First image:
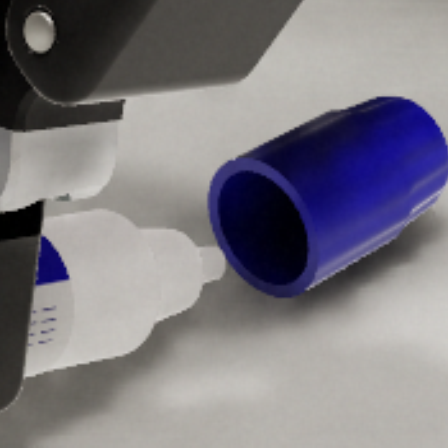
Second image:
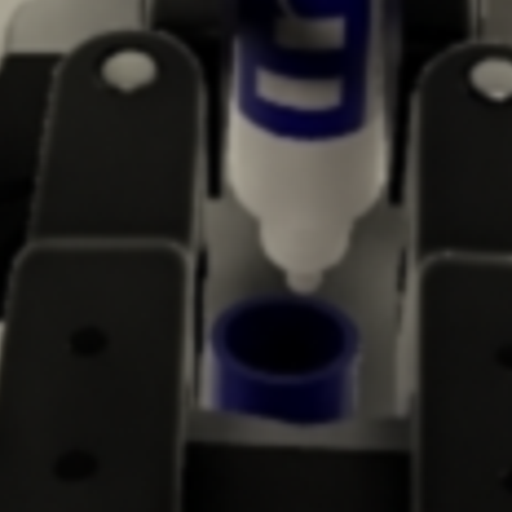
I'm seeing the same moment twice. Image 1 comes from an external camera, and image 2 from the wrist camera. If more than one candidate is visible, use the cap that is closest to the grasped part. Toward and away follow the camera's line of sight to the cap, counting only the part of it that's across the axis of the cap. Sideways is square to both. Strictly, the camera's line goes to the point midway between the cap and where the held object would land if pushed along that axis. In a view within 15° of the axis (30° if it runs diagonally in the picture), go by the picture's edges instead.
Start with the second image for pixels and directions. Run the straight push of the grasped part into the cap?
Not yet. Swing the grasped part's tail end 16° away from the viewer, pivoting on its leading end. Move the grasped part 2.1 mm to the left and 2.5 mm toward the viewer. Then guide it straight in.
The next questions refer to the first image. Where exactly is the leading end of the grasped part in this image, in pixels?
[214, 262]
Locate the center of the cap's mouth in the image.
[263, 228]
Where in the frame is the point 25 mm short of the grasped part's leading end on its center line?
[66, 290]
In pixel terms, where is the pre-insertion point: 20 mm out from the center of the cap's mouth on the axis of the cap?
[146, 291]
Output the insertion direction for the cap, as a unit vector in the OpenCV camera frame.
[0.64, -0.33, 0.70]
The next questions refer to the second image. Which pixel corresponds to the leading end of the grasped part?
[303, 280]
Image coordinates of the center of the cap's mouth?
[284, 337]
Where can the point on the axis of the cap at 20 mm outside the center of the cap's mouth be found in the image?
[288, 196]
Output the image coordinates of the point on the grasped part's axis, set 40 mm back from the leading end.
[311, 33]
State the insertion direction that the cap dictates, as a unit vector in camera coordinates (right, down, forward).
[-0.02, 0.92, 0.39]
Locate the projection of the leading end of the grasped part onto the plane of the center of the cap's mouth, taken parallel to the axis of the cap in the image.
[301, 326]
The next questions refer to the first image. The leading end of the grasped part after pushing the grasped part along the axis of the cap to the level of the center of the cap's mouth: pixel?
[251, 241]
